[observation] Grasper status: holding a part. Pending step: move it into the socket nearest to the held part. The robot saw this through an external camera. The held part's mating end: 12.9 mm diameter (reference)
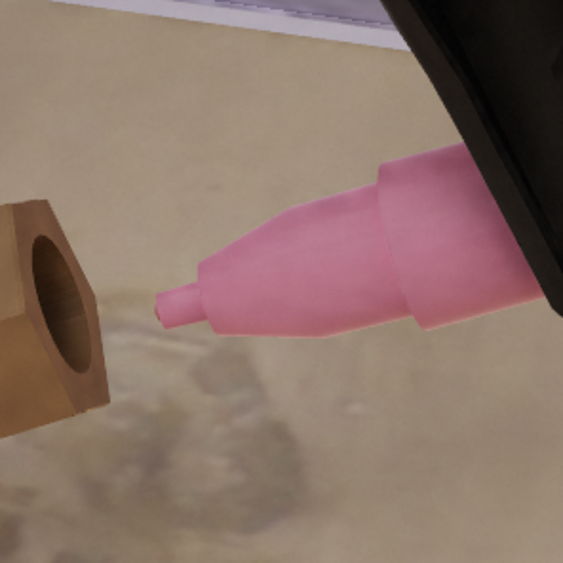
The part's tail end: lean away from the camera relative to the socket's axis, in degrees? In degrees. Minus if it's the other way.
1
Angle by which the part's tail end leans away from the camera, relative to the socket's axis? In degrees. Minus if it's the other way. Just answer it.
1
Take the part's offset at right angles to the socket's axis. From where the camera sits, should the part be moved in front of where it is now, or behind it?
behind
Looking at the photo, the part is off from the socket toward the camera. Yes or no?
Yes
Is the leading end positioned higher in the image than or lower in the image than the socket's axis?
Lower
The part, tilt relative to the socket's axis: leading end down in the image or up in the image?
Up
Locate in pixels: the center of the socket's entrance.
(61, 304)
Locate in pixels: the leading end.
(154, 313)
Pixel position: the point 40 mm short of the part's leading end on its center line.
(479, 226)
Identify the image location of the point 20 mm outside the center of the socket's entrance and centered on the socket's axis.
(217, 254)
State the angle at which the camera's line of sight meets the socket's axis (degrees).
73°
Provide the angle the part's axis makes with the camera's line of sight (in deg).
76°
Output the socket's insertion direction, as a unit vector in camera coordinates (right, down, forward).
[-0.92, 0.29, 0.26]
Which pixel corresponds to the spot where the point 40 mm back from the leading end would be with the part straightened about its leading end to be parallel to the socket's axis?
(474, 212)
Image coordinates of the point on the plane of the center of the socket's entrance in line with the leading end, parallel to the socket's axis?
(69, 340)
